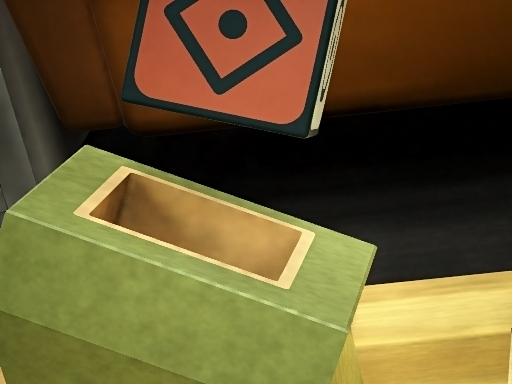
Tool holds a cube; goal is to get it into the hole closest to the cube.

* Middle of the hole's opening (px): [200, 223]
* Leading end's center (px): [222, 119]
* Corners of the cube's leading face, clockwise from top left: [118, 101], [146, 101], [317, 136], [307, 139]
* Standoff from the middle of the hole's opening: 31.9 mm
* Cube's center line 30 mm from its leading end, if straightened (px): [254, 22]
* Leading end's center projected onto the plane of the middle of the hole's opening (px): [190, 220]
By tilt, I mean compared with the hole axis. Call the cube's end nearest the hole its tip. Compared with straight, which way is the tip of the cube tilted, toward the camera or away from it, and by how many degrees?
Toward the camera, 11.7°
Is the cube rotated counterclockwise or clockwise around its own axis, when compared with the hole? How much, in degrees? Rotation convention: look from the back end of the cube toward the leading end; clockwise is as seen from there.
Counterclockwise, 1.0 deg
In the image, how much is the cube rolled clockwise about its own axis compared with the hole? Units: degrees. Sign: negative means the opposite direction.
-1.0
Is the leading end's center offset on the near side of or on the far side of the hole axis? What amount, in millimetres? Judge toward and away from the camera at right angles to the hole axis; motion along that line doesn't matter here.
Far side, 0.3 mm
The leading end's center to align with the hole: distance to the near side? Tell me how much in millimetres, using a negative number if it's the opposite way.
0.3
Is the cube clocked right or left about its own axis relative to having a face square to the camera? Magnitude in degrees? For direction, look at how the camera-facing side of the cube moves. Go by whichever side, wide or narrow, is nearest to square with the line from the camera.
Left, 5.7 deg
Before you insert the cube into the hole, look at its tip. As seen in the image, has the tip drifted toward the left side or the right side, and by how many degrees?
The right side, 6.5 degrees
